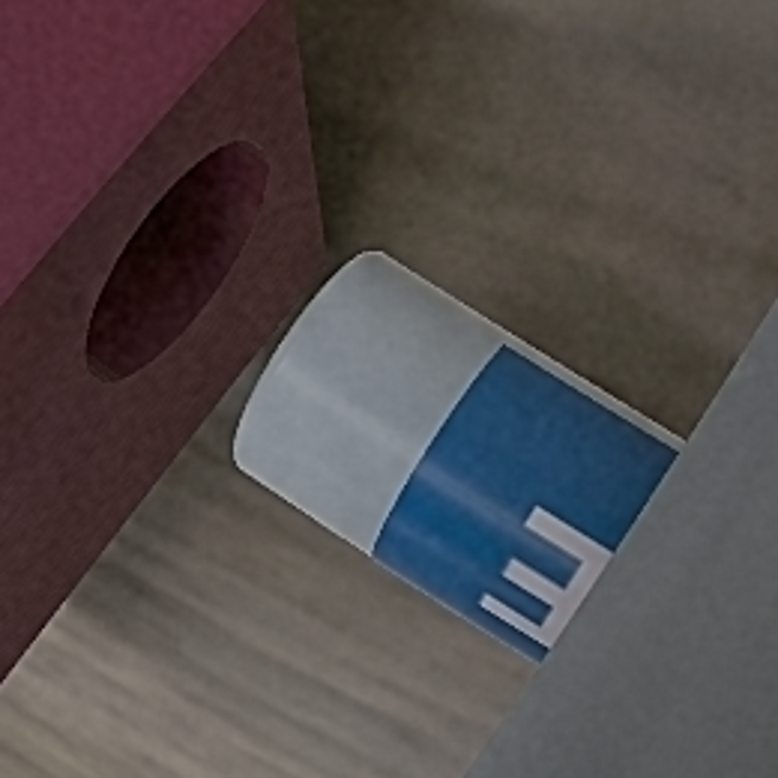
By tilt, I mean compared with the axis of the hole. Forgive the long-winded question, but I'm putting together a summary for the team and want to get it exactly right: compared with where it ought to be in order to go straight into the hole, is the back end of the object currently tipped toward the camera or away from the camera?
Away
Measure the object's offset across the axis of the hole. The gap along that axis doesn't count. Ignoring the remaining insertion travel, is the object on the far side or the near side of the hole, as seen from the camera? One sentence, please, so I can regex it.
It is on the far side.
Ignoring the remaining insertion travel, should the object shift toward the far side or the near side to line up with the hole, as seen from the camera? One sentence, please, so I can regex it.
It should shift toward the near side.
